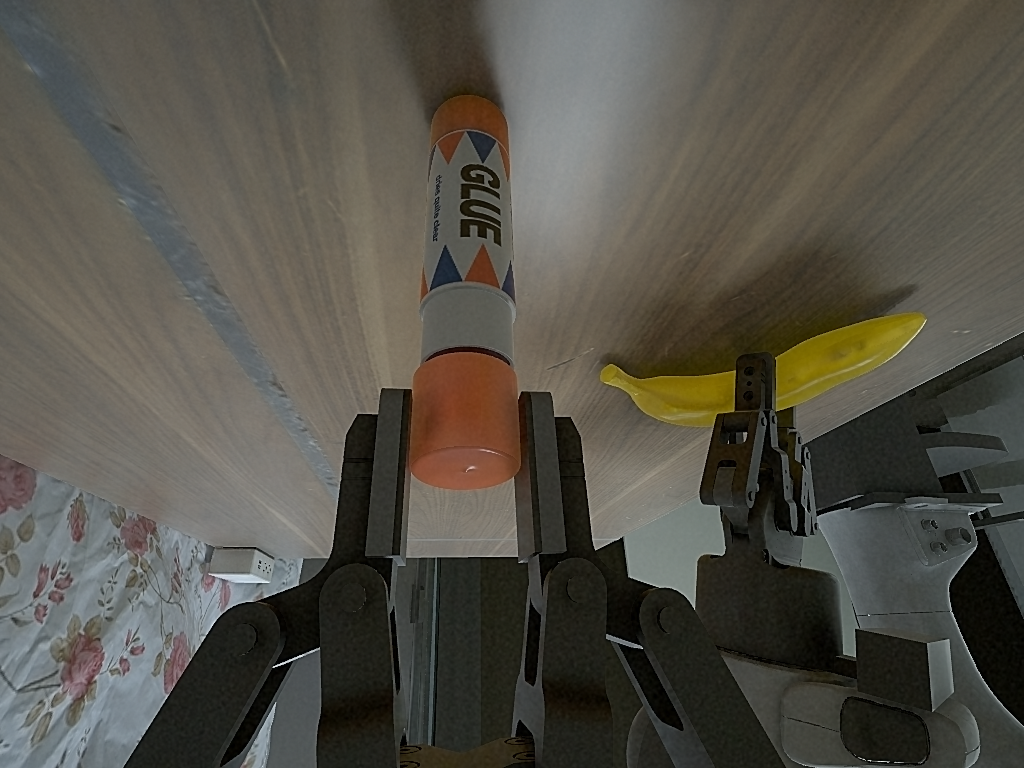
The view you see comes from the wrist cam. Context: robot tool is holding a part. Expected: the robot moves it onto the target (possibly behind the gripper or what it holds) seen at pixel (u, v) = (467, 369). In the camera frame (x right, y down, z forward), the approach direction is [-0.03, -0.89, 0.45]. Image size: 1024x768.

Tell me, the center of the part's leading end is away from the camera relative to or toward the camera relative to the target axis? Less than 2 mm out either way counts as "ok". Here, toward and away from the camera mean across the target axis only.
ok

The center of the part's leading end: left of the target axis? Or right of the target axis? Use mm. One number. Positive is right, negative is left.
-1

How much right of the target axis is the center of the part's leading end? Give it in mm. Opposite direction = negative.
-1

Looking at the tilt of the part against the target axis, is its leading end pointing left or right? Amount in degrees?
1 degree left

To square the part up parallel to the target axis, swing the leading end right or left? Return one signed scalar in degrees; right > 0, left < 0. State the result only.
1

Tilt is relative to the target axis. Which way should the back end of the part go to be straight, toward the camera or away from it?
Away from the camera, by 6°.

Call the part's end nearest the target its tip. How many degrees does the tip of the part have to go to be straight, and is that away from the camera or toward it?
6°, toward the camera
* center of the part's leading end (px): (465, 382)
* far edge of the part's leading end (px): (465, 408)
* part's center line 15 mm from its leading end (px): (465, 433)
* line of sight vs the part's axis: 57 degrees
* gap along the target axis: 4 mm
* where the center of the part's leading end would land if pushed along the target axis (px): (465, 369)
